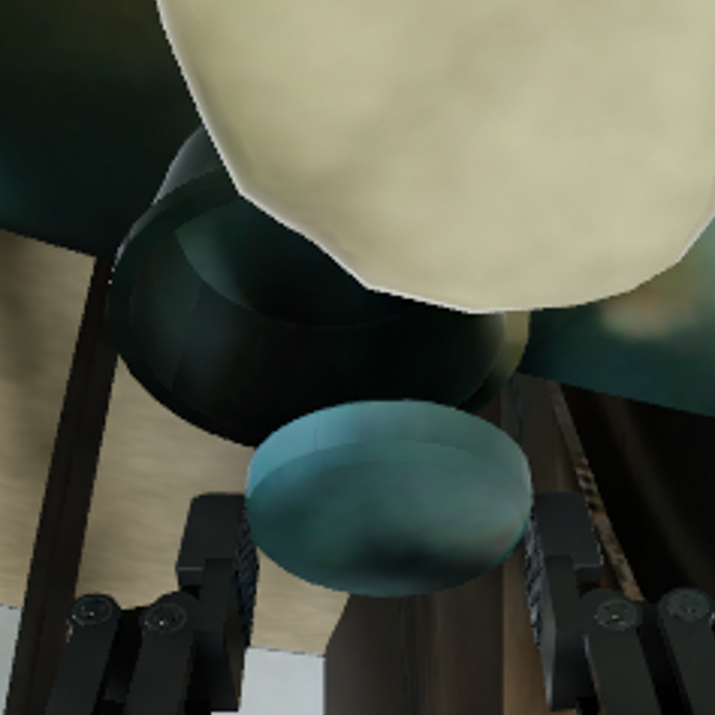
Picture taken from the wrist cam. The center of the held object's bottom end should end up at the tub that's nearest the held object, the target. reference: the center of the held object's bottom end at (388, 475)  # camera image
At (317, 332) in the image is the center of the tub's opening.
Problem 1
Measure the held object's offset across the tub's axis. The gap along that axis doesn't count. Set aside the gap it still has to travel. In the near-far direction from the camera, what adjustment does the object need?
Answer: Move it nearer the camera.

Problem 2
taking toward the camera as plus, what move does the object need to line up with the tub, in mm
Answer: +4.1 mm

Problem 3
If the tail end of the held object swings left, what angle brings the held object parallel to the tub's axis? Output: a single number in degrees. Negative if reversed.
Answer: 0

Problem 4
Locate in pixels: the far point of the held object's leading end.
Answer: (385, 545)

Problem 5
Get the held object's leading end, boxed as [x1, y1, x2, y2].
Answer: [251, 392, 524, 544]

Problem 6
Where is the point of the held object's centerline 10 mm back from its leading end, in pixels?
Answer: (389, 529)

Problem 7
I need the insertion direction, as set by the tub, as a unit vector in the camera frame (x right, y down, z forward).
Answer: [-0.04, -0.57, 0.82]

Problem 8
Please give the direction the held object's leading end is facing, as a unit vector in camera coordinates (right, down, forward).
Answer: [-0.03, -0.58, 0.81]

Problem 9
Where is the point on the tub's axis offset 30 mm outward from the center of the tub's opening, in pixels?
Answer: (311, 476)

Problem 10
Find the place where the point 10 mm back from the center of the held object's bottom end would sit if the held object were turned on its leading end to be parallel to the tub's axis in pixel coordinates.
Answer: (389, 528)

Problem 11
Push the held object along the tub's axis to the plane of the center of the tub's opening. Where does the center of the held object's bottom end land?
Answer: (386, 349)
